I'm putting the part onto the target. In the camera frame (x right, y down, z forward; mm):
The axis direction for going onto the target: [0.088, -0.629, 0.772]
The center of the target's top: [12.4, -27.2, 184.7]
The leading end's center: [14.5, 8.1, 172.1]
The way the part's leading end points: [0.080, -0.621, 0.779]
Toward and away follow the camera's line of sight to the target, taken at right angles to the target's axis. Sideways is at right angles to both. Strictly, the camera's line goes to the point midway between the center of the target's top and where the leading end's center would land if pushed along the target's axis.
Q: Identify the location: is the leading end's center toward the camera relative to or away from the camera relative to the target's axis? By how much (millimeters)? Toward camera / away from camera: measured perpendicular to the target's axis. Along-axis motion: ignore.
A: Away, 19.4 mm
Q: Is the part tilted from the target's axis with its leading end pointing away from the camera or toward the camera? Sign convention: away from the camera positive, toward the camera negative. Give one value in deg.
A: 1
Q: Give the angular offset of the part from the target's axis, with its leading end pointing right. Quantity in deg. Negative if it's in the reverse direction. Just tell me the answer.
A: 0
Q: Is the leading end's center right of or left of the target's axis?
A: Right
